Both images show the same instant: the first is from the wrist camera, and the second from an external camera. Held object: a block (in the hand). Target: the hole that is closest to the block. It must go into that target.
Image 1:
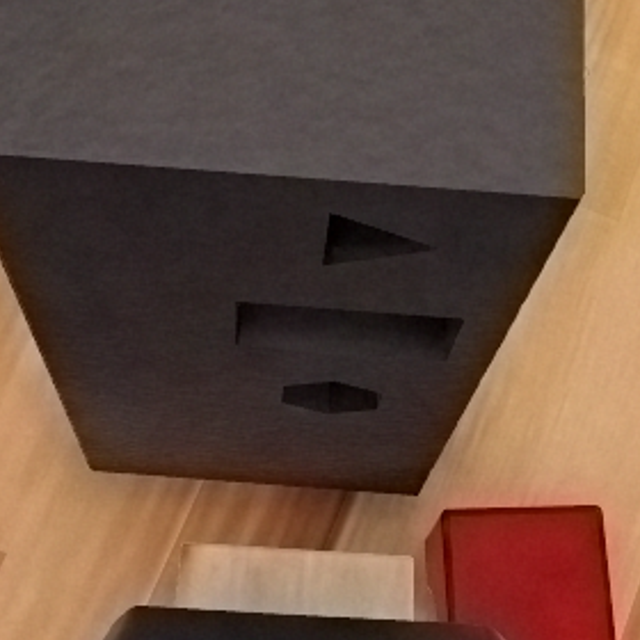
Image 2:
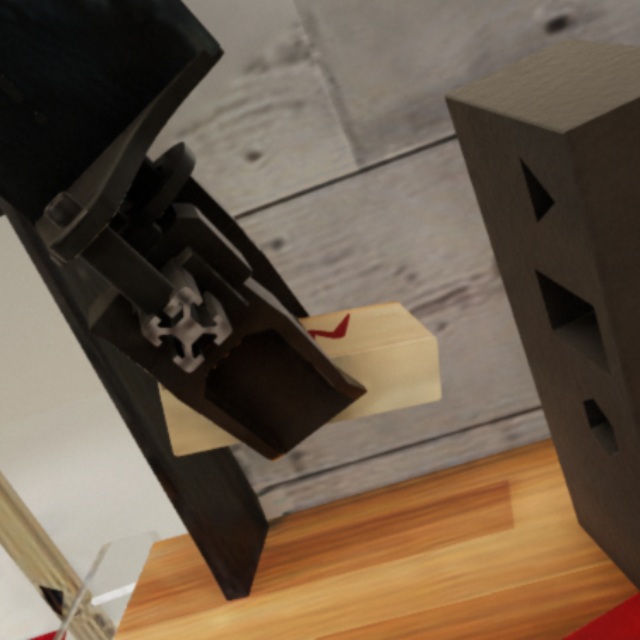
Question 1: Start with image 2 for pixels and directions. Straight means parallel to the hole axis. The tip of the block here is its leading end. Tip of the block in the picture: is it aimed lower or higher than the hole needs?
lower
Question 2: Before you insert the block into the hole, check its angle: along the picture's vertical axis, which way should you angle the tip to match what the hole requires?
Up
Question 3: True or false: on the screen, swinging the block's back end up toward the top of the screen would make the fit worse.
True
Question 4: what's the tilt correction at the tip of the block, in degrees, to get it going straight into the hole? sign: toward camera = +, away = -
+8°
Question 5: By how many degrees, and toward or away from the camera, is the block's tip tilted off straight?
8 degrees, away from the camera.
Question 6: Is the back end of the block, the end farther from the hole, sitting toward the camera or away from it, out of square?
Toward the camera
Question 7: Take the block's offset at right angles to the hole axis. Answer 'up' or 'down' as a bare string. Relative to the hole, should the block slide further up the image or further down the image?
down
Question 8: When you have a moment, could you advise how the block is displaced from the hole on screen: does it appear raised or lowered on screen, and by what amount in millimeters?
Raised, 9.7 mm
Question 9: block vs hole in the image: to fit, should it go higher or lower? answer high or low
low
